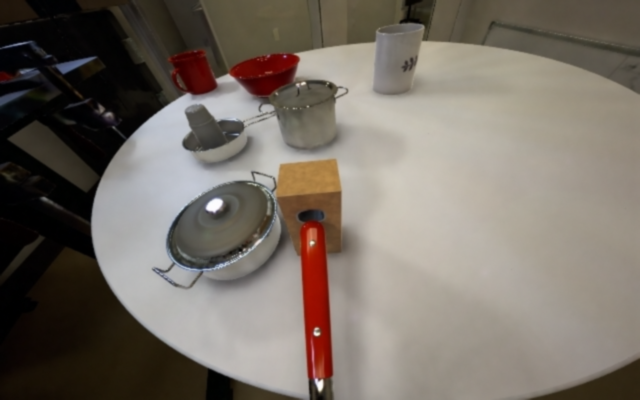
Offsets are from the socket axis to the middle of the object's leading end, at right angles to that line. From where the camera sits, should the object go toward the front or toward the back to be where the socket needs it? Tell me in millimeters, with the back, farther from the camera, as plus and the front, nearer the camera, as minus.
-3.7 mm

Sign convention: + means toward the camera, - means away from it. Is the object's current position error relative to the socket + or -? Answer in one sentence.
The error is -.

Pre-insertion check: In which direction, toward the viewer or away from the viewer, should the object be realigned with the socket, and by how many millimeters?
Toward the viewer, 3.7 mm

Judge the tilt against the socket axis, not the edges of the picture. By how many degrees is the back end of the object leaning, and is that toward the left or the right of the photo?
2°, toward the right.

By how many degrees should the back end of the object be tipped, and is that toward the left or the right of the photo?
2°, toward the left.

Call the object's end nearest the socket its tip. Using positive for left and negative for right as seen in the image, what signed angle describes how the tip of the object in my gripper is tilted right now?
2°

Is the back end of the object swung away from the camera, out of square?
Yes

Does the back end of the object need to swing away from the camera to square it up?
No

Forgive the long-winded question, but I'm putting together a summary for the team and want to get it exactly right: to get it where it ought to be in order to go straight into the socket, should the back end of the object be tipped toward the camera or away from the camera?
Toward
